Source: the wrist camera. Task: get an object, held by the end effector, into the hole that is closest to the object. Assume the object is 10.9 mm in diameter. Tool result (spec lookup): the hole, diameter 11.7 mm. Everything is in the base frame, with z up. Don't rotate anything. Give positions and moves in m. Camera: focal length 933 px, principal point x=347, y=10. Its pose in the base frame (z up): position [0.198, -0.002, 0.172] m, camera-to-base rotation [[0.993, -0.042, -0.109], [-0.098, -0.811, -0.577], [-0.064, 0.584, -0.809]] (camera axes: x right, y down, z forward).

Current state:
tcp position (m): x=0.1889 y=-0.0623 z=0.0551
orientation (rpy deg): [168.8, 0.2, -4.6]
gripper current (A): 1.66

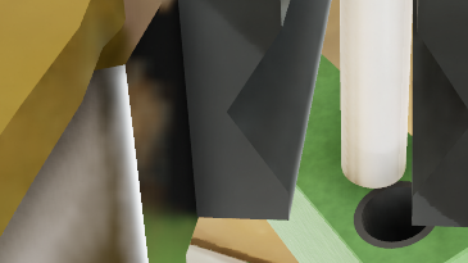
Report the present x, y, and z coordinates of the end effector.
x=0.1889 y=-0.0623 z=0.0551
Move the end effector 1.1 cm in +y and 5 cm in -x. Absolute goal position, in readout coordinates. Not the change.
x=0.1389 y=-0.0513 z=0.0551
